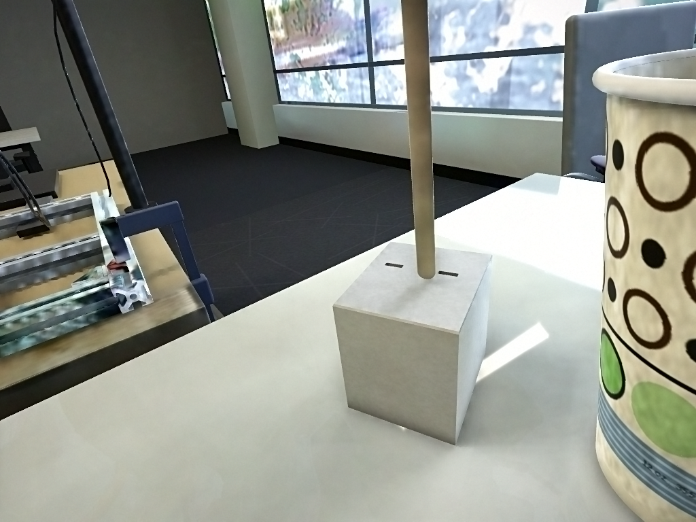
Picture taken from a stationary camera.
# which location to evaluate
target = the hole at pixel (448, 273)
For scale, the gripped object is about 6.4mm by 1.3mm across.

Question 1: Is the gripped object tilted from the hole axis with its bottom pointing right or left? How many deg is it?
Right, 1°
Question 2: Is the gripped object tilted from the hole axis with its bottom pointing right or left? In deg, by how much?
Right, 1°
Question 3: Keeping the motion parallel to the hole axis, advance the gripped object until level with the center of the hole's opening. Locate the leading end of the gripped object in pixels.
(426, 281)
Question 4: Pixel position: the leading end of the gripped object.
(426, 278)
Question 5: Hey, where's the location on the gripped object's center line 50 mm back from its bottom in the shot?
(420, 137)
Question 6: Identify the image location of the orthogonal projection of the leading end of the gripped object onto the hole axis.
(448, 270)
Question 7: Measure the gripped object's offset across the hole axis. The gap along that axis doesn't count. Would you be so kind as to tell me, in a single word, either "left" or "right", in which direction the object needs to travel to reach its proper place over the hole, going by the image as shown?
right
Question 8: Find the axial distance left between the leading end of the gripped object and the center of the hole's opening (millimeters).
1 mm
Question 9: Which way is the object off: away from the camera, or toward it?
toward
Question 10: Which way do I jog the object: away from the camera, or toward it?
away
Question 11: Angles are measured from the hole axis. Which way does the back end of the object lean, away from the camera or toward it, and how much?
Toward the camera, 5 degrees.
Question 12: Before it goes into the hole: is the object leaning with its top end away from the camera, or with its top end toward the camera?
toward
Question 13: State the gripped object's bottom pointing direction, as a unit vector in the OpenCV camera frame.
[0.14, 0.83, 0.54]
